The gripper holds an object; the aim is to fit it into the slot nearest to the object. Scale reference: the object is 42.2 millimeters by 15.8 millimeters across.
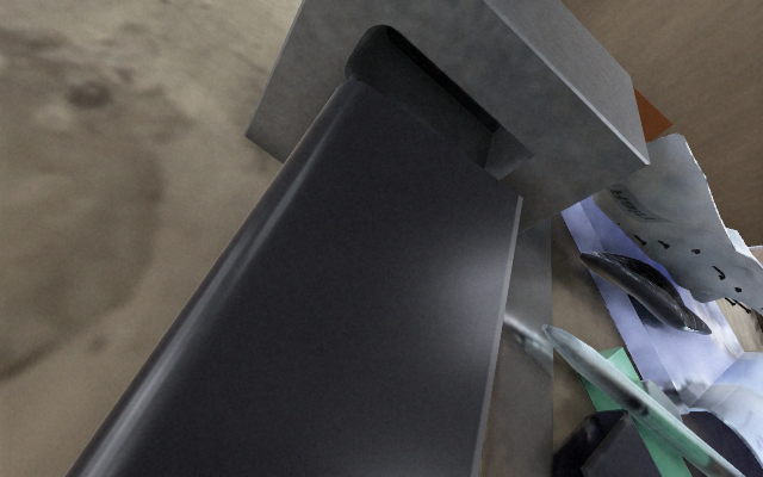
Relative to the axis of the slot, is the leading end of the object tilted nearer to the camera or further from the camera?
Nearer

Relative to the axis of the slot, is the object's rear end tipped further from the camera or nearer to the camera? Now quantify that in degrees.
Further, 5.5°

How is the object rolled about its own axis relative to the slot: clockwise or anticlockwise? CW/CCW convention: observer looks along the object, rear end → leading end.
Anticlockwise

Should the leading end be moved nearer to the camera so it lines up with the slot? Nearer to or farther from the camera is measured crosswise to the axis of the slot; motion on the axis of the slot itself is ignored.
Yes

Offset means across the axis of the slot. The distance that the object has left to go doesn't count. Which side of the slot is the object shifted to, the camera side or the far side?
The far side, 3.6 mm.

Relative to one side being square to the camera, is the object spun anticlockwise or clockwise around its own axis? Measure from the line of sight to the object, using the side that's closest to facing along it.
Clockwise
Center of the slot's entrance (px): (434, 116)
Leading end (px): (418, 160)
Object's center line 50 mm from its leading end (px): (318, 405)
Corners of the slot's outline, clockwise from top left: (377, 11), (535, 155), (478, 195), (336, 77)
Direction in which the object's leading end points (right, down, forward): [0.32, -0.77, 0.56]
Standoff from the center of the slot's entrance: 11.8 mm
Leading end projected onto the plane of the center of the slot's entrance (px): (431, 130)
